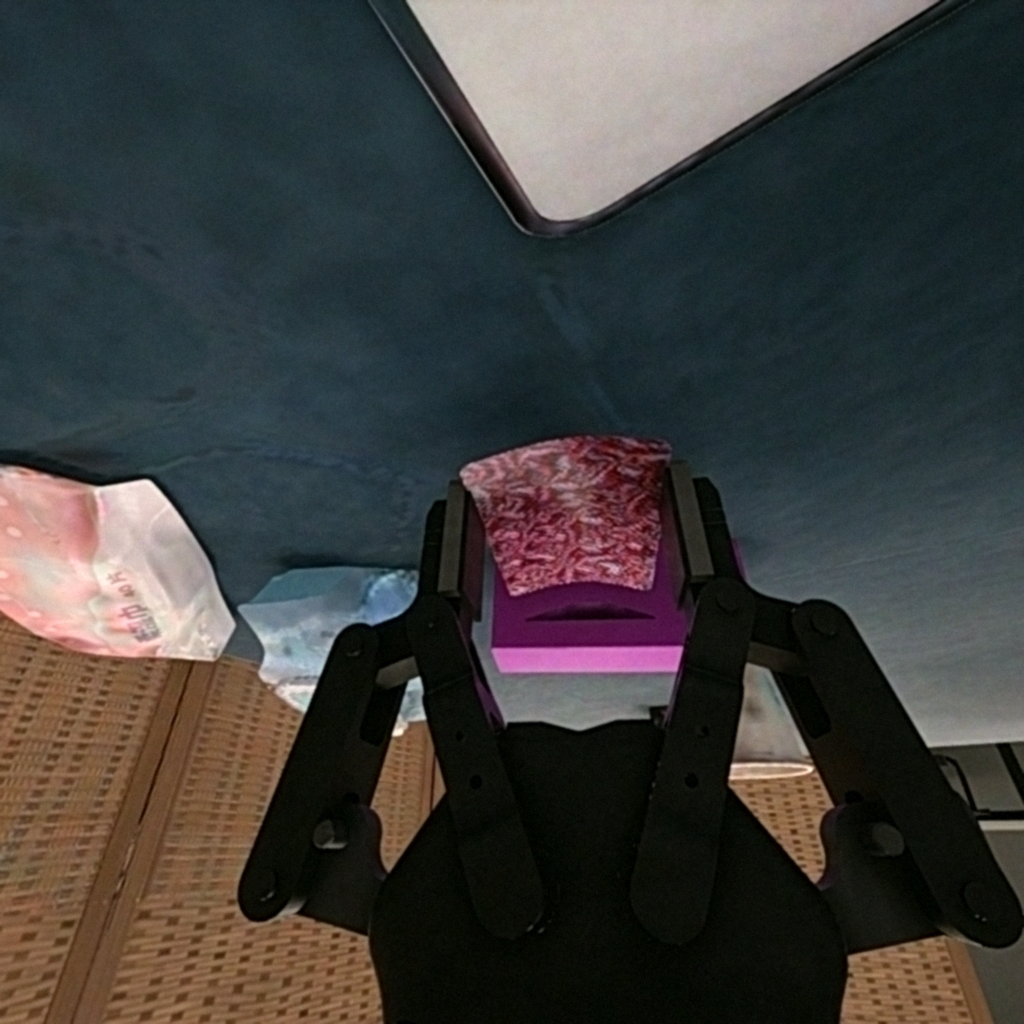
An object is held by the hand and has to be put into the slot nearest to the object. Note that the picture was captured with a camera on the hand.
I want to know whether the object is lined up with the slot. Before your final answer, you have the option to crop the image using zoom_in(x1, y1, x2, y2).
zoom_in(380, 350, 710, 680)
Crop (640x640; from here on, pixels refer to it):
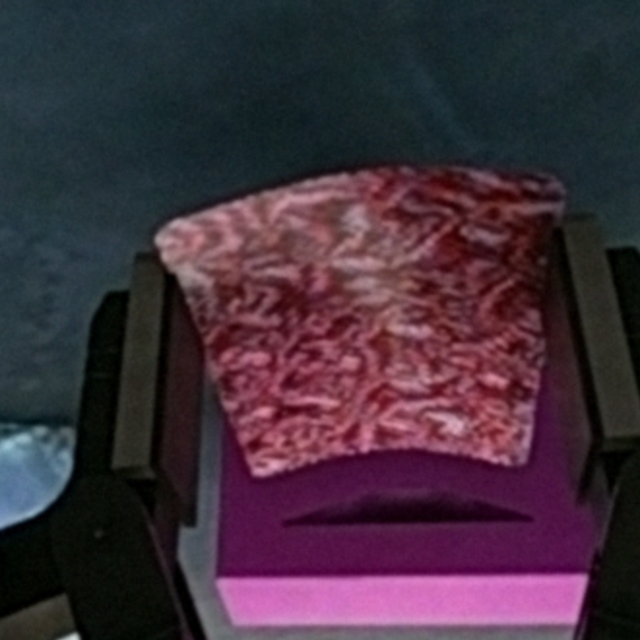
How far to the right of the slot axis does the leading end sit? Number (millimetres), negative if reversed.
-4
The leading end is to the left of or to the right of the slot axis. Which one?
left
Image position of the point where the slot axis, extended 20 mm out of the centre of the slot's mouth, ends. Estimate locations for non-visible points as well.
[406, 471]
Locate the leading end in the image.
[387, 460]
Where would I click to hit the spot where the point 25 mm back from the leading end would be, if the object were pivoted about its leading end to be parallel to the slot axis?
[388, 404]
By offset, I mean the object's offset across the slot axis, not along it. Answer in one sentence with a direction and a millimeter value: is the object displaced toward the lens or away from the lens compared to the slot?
It is displaced 3 mm toward the lens.
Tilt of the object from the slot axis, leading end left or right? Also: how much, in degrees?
right, 4°
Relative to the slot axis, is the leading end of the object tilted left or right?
right
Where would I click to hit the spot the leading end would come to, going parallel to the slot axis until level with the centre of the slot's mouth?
[386, 515]
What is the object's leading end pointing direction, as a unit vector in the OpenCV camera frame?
[0.16, 0.54, 0.82]
